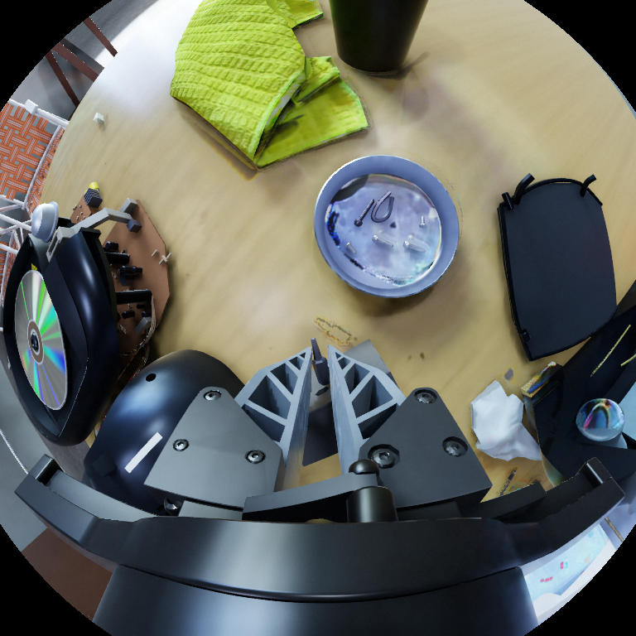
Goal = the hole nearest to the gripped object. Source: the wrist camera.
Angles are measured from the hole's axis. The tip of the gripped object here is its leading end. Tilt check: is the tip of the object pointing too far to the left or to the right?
left
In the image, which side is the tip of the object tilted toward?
Left
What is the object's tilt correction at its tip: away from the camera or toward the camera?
The tip needs 16° toward the camera.
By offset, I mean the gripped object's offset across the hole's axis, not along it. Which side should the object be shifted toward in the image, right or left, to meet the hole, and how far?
Left, 4.0 mm
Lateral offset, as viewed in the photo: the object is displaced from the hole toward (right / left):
Right
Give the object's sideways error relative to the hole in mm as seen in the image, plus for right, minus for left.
+4.0 mm
